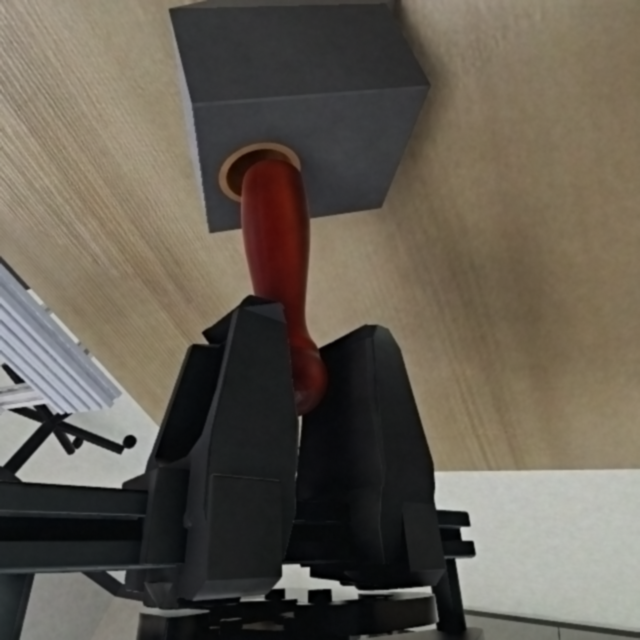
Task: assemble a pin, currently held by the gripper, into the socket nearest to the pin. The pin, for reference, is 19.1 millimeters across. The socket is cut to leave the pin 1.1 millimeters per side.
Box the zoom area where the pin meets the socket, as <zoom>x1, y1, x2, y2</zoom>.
<zoom>140, 50, 410, 320</zoom>
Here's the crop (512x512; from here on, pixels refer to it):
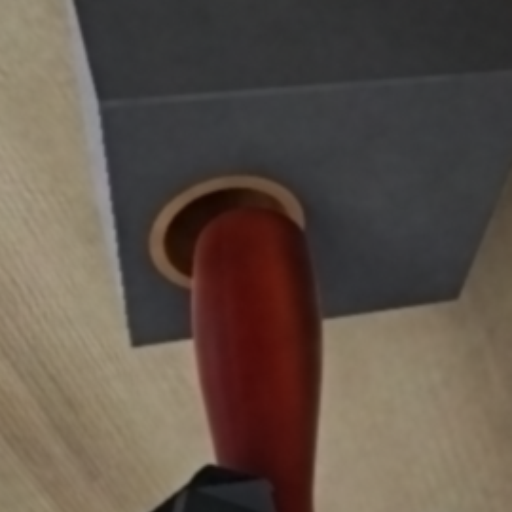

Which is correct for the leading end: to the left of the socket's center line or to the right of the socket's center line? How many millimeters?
3.1 mm right

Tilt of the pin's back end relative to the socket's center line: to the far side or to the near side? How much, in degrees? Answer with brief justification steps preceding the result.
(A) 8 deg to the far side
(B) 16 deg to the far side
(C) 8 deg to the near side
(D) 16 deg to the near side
If it were straight, the pin would be seen about 50° from end-on
It's seen about 42° from end-on
Its back end leans 50 - 42 = 8° to the near side, so its leading end points to the far side
So: C

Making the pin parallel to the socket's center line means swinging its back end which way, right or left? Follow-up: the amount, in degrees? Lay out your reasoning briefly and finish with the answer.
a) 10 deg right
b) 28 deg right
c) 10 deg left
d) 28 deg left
Leading end at (252, 251)
30 mm back along its center line: (262, 402)
If it were straight, that would be at (303, 411)
The difference has a component of 35.8 px left
At about 7.12 px/mm, that's 35.8 / 7.12 = 5.0 mm
Its back end leans asin(5.0 / 30) = 10° that way, so its leading end points right
So: a

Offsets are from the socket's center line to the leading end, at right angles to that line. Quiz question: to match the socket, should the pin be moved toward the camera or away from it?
Away from it
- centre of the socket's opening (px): (228, 238)
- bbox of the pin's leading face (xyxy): [194, 203, 310, 294]
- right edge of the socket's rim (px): (290, 219)
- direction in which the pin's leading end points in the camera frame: [-0.10, -0.85, 0.52]
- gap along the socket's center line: 7.1 mm
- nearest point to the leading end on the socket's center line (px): (238, 271)
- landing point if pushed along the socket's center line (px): (242, 217)
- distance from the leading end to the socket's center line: 4.7 mm
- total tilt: 13 deg
